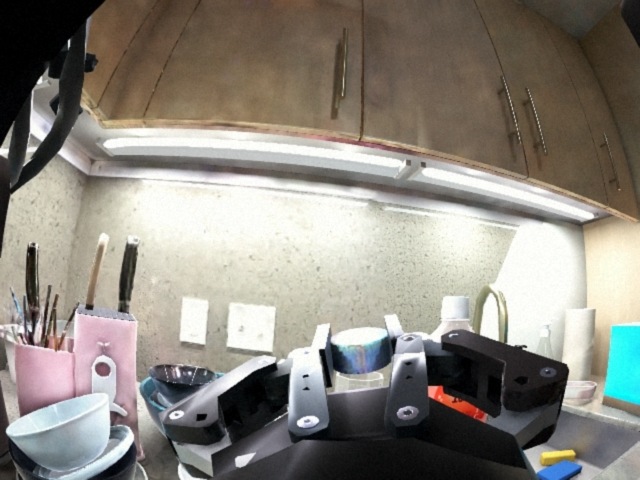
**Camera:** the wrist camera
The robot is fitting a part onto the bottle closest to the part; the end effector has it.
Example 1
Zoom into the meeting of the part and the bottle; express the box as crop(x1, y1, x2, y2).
crop(310, 310, 410, 410)
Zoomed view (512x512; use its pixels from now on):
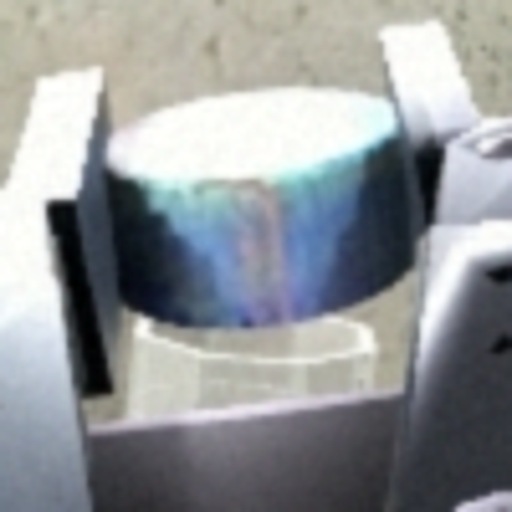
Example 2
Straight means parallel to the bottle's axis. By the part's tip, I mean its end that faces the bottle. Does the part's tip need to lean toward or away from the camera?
It needs to lean toward the camera.
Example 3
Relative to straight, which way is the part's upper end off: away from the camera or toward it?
Its upper end is off toward the camera.
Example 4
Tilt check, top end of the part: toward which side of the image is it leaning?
Left
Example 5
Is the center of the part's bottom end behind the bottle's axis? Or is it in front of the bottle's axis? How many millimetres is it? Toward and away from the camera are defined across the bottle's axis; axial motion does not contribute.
Can't tell exactly from this view: probably between 6 mm in front and 5 mm behind. A closer look or another angle would help.
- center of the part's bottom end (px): (265, 267)
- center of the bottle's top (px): (255, 331)
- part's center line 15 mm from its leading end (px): (250, 139)
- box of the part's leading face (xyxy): [112, 212, 419, 332]
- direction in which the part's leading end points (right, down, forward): [0.14, 0.99, -0.04]
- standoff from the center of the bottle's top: 8 mm
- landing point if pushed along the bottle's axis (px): (258, 338)
